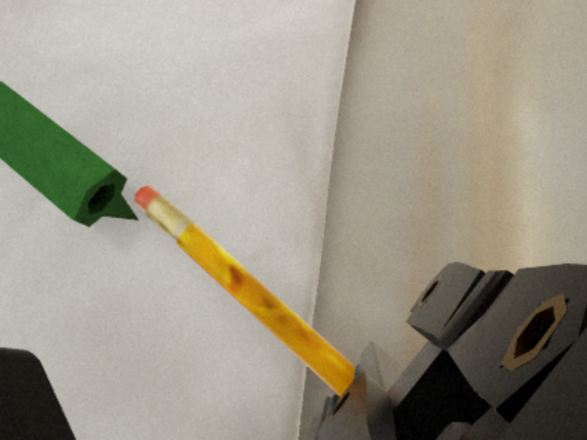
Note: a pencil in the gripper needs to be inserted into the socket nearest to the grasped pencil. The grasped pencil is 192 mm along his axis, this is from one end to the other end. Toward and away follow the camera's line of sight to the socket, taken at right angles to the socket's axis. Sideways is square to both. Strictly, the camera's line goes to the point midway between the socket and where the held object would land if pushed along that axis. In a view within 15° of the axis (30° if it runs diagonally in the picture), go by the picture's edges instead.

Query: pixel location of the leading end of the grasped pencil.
x=139, y=191

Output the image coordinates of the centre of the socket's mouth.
x=101, y=198

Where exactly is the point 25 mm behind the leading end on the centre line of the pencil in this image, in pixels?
x=200, y=247

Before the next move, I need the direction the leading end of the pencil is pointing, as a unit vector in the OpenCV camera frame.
[-0.74, -0.59, 0.32]

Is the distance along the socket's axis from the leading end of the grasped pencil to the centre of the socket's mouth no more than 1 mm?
no

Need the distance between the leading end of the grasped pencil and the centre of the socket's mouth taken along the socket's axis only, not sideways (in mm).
8.2

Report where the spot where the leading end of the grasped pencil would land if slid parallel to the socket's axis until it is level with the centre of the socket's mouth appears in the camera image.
x=120, y=176

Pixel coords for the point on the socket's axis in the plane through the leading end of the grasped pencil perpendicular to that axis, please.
x=121, y=214

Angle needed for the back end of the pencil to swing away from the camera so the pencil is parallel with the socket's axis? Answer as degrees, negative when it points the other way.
-3

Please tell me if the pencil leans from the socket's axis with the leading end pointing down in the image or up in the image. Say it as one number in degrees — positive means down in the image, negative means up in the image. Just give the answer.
-4

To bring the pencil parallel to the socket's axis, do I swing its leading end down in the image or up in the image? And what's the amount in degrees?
4 degrees down

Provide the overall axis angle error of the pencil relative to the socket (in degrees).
5

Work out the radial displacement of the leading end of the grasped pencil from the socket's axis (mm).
8.5
